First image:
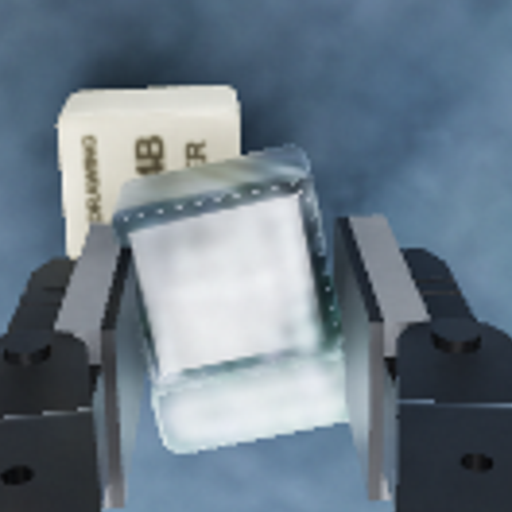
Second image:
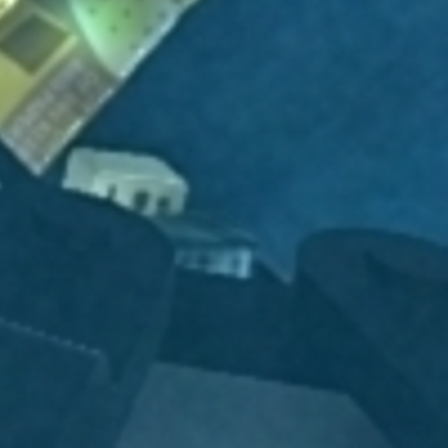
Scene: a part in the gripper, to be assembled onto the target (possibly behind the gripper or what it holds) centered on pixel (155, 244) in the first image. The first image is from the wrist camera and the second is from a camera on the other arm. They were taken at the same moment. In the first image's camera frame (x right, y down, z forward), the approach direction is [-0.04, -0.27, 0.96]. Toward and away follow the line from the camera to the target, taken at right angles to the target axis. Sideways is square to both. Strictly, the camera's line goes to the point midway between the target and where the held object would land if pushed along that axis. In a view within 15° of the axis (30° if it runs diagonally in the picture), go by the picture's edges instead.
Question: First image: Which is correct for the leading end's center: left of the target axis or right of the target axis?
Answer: Right

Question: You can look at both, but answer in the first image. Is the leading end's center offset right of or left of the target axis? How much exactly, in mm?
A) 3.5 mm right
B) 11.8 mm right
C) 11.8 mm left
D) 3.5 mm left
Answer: B
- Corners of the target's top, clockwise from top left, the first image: [56, 116], [237, 108], [247, 363], [77, 371]

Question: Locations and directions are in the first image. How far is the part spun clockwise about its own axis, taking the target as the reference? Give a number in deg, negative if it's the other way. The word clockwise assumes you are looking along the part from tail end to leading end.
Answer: -10
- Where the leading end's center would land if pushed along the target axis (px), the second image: [166, 264]

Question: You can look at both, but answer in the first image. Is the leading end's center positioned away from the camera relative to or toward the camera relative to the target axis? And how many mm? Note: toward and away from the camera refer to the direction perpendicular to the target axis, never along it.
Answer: Away, 3.4 mm

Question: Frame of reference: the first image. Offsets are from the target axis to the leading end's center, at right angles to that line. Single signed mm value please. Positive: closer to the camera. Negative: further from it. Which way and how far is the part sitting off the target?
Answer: -3.4
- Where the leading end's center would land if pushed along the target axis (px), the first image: [235, 267]
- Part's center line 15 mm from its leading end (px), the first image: [237, 318]
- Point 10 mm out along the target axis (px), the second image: [150, 266]
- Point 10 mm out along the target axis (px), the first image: [152, 270]
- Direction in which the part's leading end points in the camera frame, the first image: [-0.02, -0.27, 0.96]
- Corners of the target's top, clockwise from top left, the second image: [100, 173], [191, 184], [157, 316], [68, 306]
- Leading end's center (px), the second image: [172, 269]
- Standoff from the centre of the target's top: 2.7 mm
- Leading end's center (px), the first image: [236, 274]
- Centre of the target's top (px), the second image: [129, 245]
